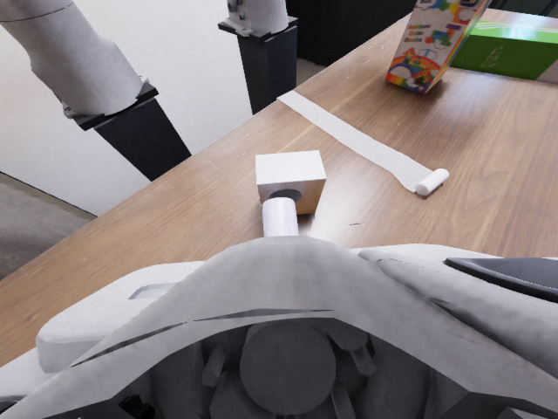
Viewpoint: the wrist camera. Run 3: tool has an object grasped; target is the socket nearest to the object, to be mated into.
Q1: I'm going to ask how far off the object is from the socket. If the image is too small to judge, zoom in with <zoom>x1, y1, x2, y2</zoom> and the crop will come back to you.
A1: <zoom>220, 160, 320, 260</zoom>
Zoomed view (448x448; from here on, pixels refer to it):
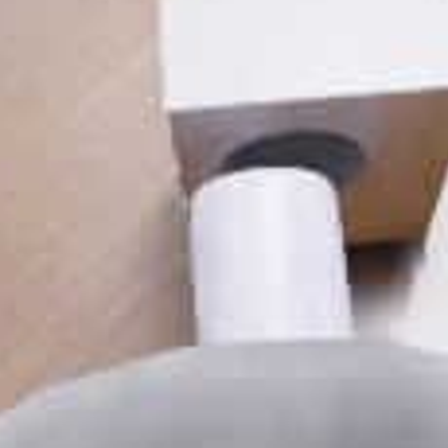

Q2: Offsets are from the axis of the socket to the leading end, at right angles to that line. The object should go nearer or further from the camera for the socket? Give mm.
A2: Further, 4 mm.

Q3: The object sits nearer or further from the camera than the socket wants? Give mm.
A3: Nearer, 4 mm.

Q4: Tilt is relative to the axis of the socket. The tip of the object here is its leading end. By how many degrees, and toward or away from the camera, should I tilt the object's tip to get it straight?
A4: 5 degrees, away from the camera.

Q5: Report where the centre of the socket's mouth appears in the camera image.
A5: (293, 168)

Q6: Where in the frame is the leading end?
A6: (262, 195)

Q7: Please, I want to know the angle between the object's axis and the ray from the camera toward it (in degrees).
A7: 63

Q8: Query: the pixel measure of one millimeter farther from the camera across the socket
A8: 2.2

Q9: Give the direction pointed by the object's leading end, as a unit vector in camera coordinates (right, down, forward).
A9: [-0.09, -0.90, 0.42]

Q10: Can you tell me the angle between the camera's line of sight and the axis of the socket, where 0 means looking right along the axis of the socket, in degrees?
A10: 57

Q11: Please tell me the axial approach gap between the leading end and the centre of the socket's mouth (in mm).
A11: 10

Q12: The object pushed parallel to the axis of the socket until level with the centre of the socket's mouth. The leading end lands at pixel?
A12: (258, 162)

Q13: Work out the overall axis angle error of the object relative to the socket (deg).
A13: 5
